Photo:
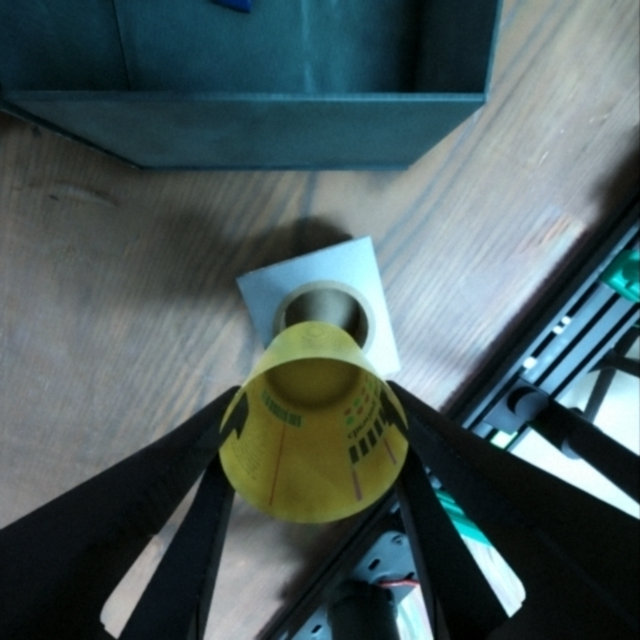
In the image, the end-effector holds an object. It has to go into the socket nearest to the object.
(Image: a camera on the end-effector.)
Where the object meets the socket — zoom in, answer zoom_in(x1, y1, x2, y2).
zoom_in(120, 170, 450, 500)
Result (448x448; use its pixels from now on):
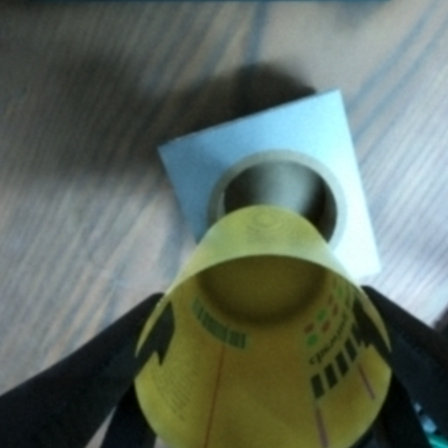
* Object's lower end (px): (262, 265)
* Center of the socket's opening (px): (277, 218)
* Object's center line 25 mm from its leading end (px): (262, 293)
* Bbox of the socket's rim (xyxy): [217, 159, 337, 271]
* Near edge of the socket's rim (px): (273, 157)
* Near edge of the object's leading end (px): (257, 206)
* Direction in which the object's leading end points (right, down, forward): [-0.04, -0.17, 0.98]
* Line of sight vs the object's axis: 20.5°
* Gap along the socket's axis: 19.6 mm
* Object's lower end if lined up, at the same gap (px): (279, 234)
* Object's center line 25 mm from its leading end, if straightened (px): (262, 300)
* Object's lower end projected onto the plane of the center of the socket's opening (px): (261, 245)

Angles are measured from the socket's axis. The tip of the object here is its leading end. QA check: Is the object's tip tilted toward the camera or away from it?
The tip is tilted 6.4° away from the camera.

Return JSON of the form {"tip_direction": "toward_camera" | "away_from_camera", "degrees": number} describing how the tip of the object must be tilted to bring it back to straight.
{"tip_direction": "toward_camera", "degrees": 6.4}

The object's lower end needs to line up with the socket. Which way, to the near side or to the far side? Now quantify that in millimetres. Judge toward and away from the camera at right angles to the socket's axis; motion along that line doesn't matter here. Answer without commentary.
12.6 mm to the near side

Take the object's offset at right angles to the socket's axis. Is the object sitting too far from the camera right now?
Yes

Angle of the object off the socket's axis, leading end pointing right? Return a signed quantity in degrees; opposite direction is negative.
-0.7

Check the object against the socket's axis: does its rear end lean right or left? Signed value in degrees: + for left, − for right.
-0.7
